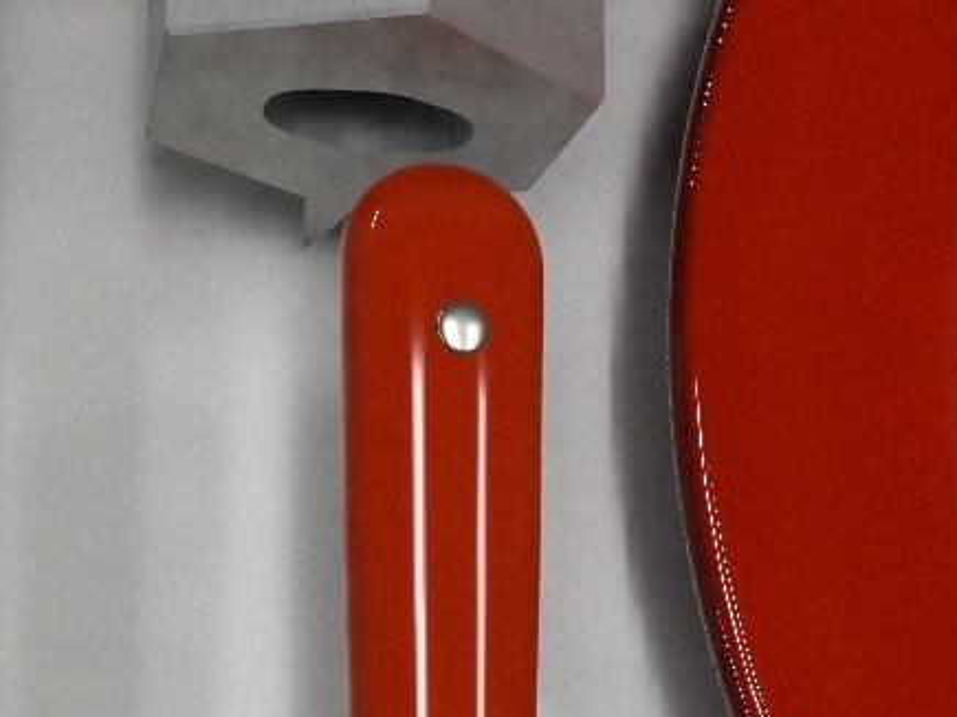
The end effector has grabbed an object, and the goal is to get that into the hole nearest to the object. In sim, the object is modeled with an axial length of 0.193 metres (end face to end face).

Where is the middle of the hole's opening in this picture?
(369, 122)

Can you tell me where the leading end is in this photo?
(443, 167)

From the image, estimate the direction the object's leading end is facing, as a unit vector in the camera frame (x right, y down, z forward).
[-0.01, -0.99, 0.12]

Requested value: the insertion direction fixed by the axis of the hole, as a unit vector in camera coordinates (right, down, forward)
[-0.01, -0.99, 0.11]

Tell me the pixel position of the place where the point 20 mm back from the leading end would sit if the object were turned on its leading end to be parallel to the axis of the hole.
(443, 379)

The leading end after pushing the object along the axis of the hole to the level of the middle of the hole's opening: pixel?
(443, 91)

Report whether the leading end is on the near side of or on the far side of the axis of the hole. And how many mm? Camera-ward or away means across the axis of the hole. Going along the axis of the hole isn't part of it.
7.6 mm to the near side

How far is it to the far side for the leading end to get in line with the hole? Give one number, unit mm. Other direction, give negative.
7.6

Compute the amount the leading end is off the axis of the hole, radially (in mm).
10.2
